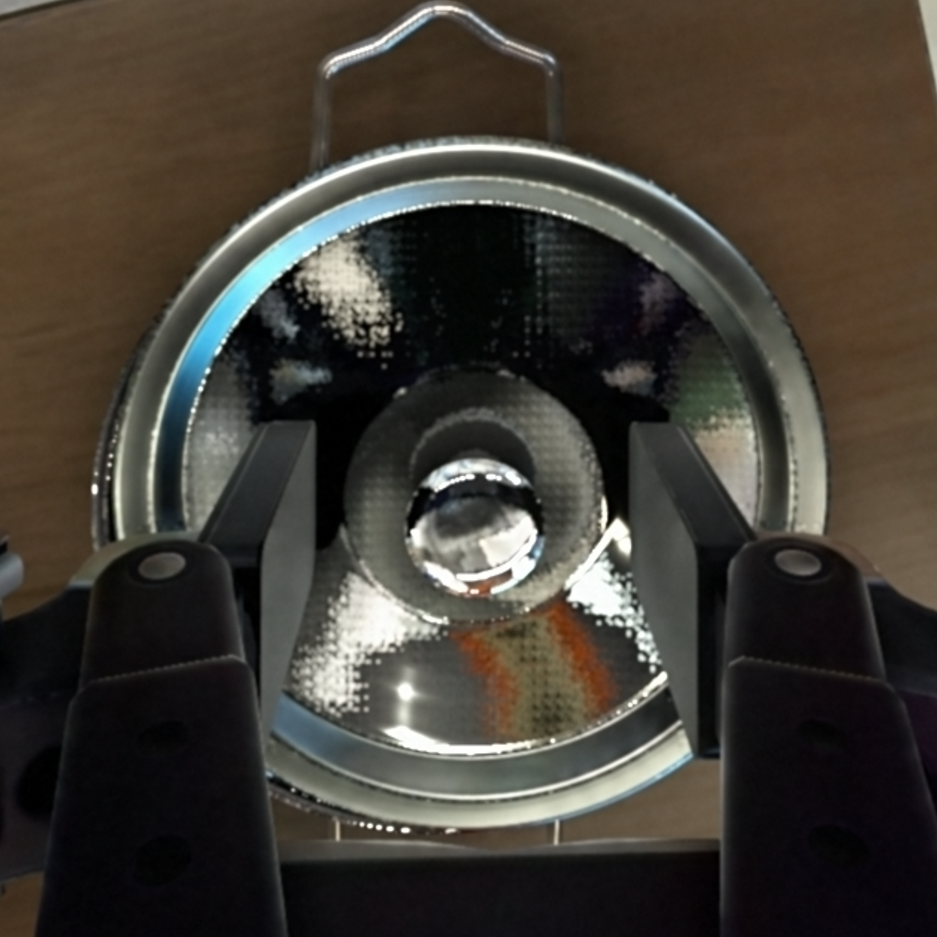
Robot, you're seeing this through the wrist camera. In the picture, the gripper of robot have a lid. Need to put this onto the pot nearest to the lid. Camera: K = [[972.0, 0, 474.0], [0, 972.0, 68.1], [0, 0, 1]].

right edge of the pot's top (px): (789, 504)
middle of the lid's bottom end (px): (474, 482)
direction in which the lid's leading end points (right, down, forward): [-0.01, -0.08, 1.00]

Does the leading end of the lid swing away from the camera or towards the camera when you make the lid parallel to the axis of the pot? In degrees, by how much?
1° towards

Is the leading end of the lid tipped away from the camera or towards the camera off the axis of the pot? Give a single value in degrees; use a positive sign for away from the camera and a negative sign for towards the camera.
1

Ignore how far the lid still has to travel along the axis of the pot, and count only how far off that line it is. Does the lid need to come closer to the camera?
No.

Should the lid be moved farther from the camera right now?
Yes
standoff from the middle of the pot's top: 1.3 mm
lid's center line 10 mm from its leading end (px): (475, 521)

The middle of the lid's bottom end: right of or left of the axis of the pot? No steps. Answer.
right
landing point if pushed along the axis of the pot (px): (474, 478)

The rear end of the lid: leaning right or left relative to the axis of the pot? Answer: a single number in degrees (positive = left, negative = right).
1
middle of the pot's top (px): (441, 515)
